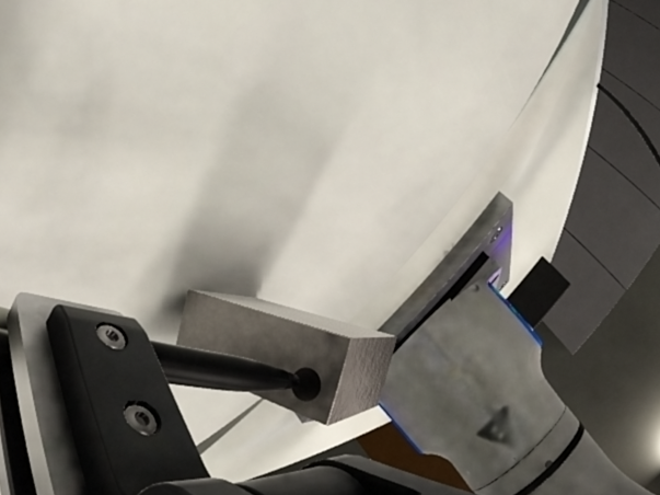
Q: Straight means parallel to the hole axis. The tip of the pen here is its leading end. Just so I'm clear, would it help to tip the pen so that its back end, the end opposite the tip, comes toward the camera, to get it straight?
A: Yes

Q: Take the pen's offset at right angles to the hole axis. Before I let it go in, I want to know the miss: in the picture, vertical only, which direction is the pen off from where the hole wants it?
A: Up

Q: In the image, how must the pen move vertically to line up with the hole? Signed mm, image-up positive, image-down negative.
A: -1.3 mm

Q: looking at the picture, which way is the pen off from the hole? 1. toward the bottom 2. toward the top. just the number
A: 2

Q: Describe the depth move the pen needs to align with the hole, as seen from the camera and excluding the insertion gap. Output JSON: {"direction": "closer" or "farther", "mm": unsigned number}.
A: {"direction": "closer", "mm": 1.8}

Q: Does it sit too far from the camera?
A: Yes.

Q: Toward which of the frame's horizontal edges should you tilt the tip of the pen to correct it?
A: Toward the top edge

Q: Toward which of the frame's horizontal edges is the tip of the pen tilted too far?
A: Toward the bottom edge
